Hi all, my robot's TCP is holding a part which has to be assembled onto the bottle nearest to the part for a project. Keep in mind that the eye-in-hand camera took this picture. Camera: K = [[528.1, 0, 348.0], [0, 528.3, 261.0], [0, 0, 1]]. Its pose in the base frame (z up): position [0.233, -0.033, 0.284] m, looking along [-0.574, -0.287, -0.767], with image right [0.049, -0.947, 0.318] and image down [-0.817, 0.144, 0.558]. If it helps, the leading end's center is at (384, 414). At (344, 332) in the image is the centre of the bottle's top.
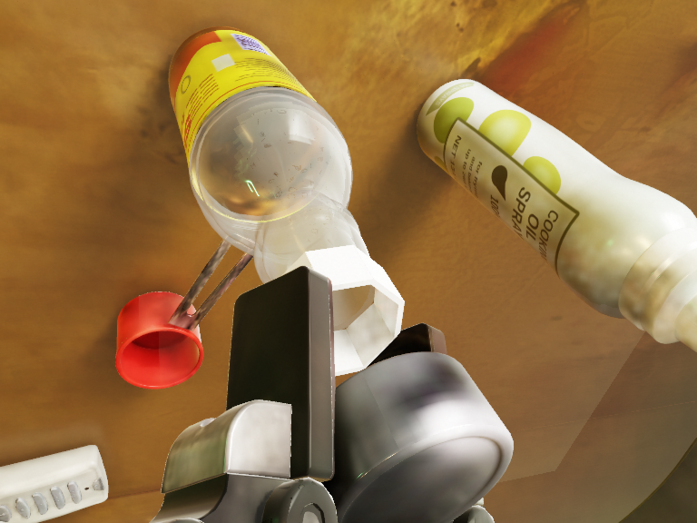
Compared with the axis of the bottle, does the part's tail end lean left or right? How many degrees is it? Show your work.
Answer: Leading end at (384, 414)
10 mm back along its center line: (406, 459)
If it were straight, that would be at (404, 458)
The difference has a component of 1.3 px right
At about 5.6 px/mm, that's 1.3 / 5.6 = 0.2 mm
Its tail end leans asin(0.2 / 10) = 1° that way, so its leading end points left
Answer: Right, 1°
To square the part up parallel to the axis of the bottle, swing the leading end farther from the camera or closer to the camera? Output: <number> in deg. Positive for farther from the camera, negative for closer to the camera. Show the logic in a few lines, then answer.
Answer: If it were straight, the part would be seen about 56° from end-on
It's seen about 60° from end-on
Its tail end leans 60 - 56 = 4° farther from the camera, so its leading end points closer to the camera
Answer: +4
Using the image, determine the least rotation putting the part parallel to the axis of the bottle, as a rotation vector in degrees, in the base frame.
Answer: [-3, 3, 0]
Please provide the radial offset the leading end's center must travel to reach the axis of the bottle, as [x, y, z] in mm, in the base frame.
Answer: [-0.2, 0.0, 0.0]
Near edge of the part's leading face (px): (360, 365)
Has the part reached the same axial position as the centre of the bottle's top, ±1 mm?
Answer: No
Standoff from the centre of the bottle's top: 24.3 mm
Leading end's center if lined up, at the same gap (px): (384, 415)
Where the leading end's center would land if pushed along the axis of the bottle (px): (344, 331)
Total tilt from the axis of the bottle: 4°
